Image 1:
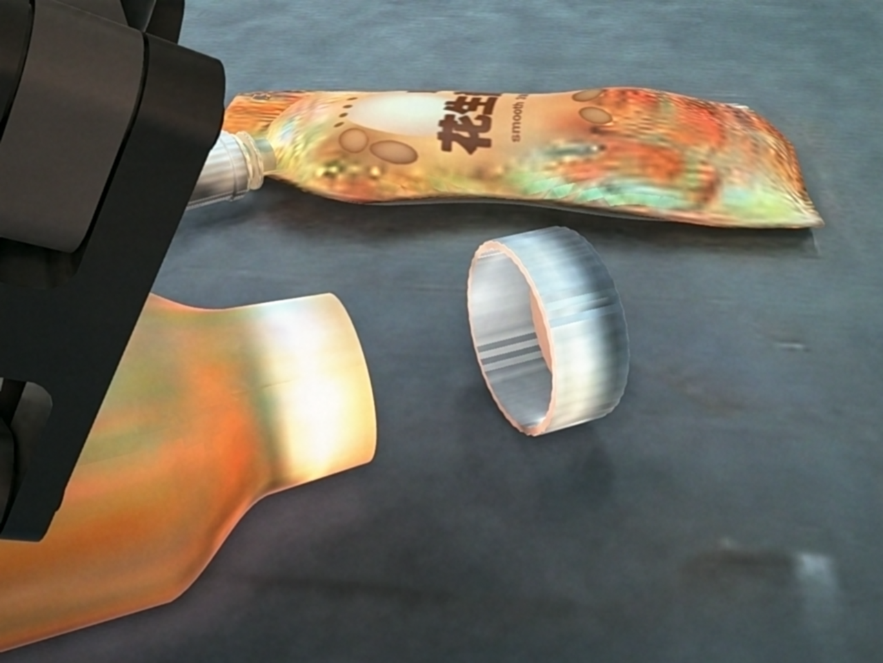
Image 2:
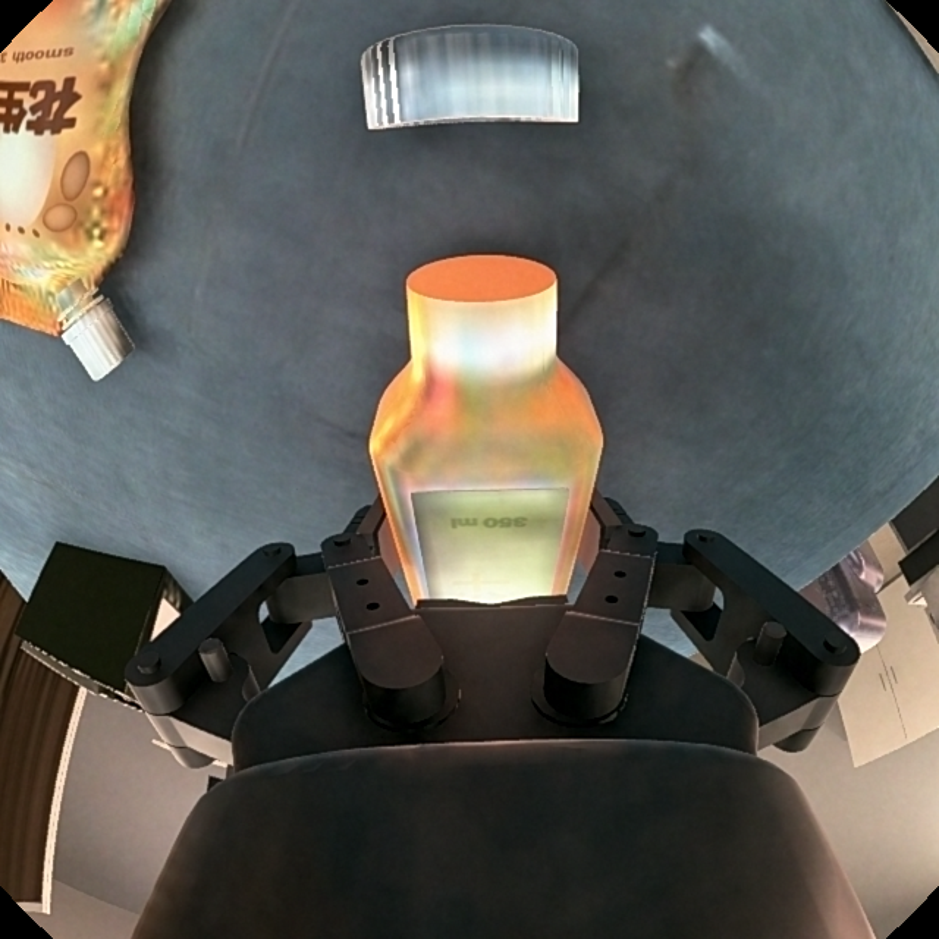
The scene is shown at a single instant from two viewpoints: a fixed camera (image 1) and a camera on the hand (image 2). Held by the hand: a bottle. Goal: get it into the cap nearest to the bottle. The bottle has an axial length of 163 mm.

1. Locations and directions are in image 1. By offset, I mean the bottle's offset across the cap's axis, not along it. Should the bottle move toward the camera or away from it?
away
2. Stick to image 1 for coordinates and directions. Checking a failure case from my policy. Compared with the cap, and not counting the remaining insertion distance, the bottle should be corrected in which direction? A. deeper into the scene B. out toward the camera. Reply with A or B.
A
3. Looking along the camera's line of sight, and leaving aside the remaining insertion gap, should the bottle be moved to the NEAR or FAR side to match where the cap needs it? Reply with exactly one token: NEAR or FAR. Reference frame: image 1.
FAR
